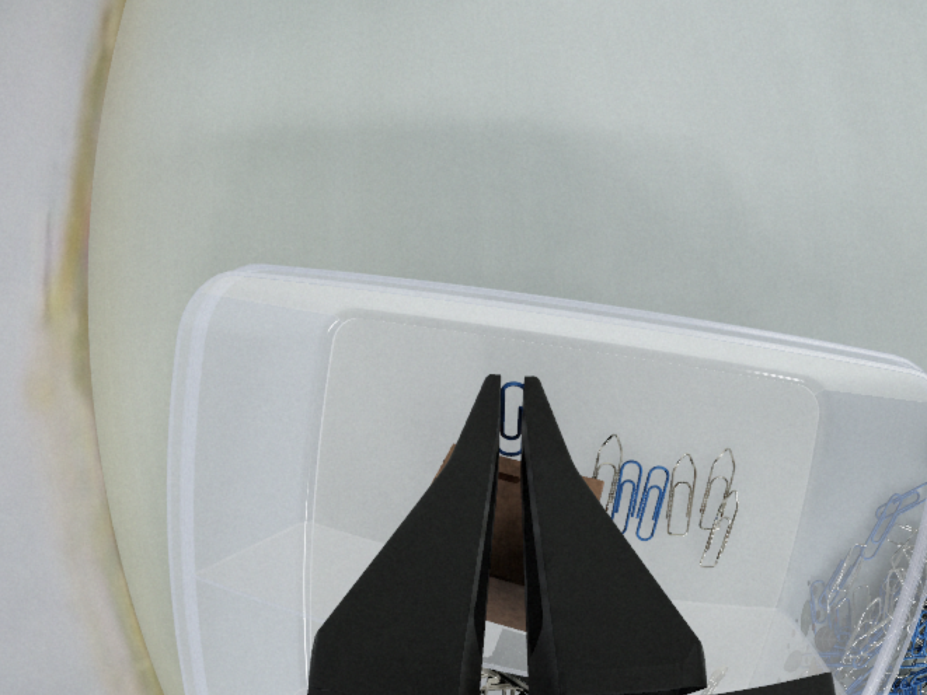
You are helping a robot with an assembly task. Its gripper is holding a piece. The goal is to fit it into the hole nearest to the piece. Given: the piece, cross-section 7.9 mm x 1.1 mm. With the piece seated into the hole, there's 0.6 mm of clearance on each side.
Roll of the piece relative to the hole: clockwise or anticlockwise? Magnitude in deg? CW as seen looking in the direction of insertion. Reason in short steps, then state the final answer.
Across its leading end, its midline runs from (498, 455) to (521, 456)
Matched to the hole, that would run from (498, 452) to (521, 458)
So it's rolled about 14° anticlockwise
Final answer: 14° anticlockwise

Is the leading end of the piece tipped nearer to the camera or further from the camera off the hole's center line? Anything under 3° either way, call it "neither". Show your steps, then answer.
Leading end at (509, 455)
20 mm back along its center line: (511, 405)
If it were straight, that would be at (512, 401)
The difference has a component of 3.8 px nearer to the camera
At about 2.85 px/mm, that's 3.8 / 2.85 = 1.3 mm
Its rear end leans asin(1.3 / 20) = 4° that way, so its leading end points further from the camera
Final answer: Further

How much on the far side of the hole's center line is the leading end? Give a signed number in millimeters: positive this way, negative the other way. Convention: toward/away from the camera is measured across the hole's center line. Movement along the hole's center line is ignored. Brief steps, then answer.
Leading end at (509, 455), hole at (503, 476)
Gap along the axis ≈ 4.3 mm
Pushed straight in, it lands at (509, 465)
Its miss has a component of 11.0 px further from the camera
Scale that way ≈ 2.83 px/mm
Offset = 11.0 / 2.83 = 3.9 mm
Final answer: 3.9
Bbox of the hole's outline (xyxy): [487, 470, 520, 483]
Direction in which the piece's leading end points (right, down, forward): [-0.04, 0.78, 0.63]
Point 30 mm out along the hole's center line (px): (506, 394)
